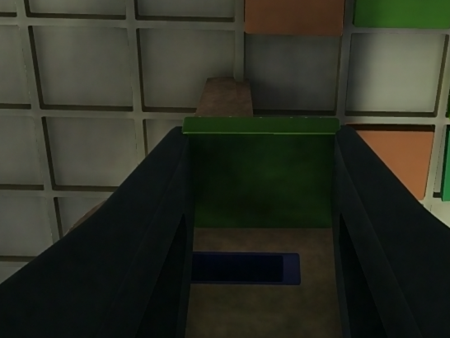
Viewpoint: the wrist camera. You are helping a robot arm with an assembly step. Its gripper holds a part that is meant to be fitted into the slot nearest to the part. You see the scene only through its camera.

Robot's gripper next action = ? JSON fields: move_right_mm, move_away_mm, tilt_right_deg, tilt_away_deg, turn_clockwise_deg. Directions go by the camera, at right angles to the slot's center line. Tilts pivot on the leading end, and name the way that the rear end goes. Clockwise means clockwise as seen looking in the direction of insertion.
{"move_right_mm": -10.8, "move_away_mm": -3.3, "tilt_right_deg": 1, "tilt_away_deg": 13, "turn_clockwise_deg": 1}

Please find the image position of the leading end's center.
(263, 220)

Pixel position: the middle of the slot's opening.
(206, 267)

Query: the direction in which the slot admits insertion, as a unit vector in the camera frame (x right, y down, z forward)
[-0.02, 0.90, 0.44]

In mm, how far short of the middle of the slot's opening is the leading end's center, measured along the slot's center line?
8 mm

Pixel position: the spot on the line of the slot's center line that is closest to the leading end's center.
(205, 234)

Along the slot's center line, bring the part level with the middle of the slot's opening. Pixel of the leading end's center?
(262, 253)
